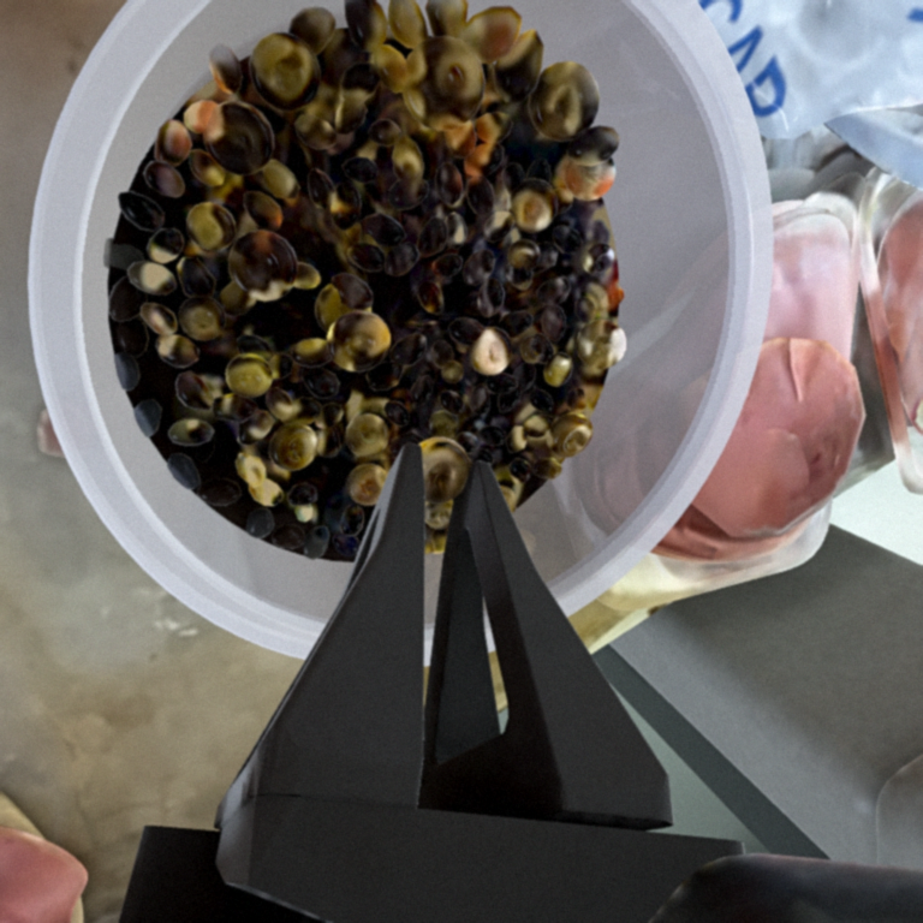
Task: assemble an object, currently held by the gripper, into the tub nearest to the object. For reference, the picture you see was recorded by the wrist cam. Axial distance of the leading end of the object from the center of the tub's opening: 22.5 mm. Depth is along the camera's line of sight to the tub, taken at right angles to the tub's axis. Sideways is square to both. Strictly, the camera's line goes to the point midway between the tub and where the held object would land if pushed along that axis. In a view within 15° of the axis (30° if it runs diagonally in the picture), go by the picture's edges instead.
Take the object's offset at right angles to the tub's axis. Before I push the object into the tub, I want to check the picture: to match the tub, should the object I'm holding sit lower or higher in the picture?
higher
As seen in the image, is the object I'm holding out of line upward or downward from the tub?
downward
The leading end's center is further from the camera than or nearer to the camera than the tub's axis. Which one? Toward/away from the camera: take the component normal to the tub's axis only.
Nearer
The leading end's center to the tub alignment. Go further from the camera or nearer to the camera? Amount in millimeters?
1.4 mm further
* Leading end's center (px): (433, 465)
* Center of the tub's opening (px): (473, 334)
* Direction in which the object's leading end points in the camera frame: [-0.35, -0.36, 0.87]
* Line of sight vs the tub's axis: 24.2 deg
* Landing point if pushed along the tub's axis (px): (404, 438)
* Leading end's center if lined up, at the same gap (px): (511, 348)
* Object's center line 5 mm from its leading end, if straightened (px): (441, 472)
